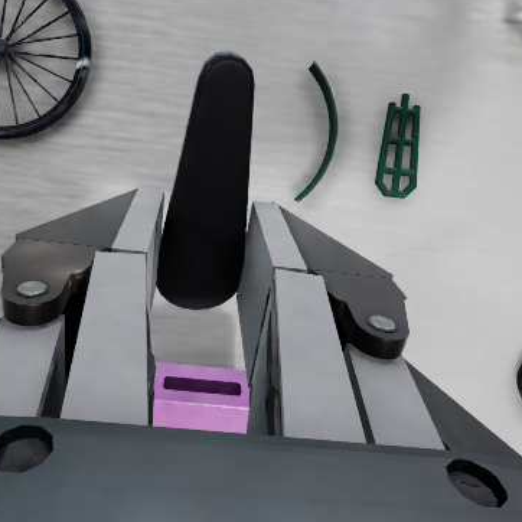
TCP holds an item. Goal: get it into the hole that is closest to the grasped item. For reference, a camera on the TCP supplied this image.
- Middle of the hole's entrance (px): [202, 385]
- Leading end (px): [194, 306]
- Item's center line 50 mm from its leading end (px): [217, 129]
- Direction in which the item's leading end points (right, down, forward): [-0.12, 0.78, 0.61]
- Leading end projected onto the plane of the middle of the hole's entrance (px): [184, 400]
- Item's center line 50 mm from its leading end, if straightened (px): [215, 117]
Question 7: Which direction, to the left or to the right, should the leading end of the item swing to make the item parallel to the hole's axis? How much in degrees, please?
Right, 1 deg
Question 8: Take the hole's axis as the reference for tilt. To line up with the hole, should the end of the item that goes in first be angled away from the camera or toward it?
toward
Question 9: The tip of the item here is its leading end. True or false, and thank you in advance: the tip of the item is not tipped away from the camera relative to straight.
False
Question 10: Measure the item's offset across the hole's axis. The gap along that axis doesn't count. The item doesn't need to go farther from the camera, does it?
Yes, it does.
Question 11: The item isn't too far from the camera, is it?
No, it isn't.
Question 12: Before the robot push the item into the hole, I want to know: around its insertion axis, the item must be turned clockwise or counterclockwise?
Clockwise
